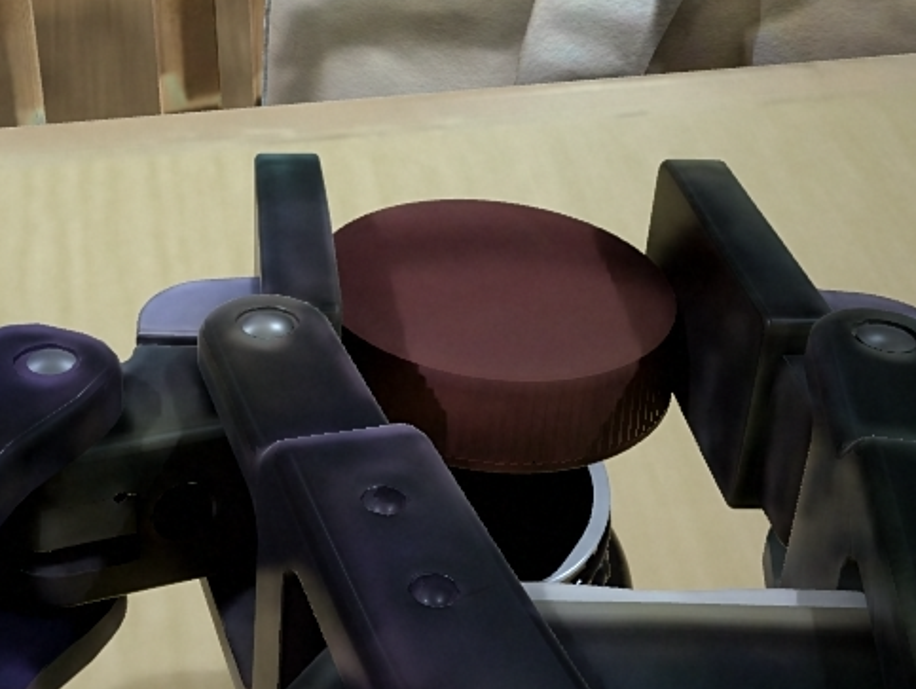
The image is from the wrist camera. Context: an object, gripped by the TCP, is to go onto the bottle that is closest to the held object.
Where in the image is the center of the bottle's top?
(469,476)

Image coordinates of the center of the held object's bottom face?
(482,360)

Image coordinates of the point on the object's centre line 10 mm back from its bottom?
(490,284)

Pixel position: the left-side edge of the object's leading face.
(302,335)

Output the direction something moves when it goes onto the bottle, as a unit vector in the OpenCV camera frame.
[0.05, 0.75, 0.66]

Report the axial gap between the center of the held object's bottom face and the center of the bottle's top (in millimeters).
25.6 mm

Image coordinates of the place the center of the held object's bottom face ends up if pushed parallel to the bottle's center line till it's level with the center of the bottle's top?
(465,494)

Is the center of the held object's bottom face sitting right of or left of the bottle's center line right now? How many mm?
Left, 0.2 mm

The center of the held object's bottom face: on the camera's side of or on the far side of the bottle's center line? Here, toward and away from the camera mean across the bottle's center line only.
Camera's side

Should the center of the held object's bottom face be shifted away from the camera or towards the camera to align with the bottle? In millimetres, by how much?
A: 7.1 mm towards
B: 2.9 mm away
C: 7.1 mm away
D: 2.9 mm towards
B

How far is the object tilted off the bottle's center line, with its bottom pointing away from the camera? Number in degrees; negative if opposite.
-16

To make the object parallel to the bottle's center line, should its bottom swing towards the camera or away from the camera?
Away
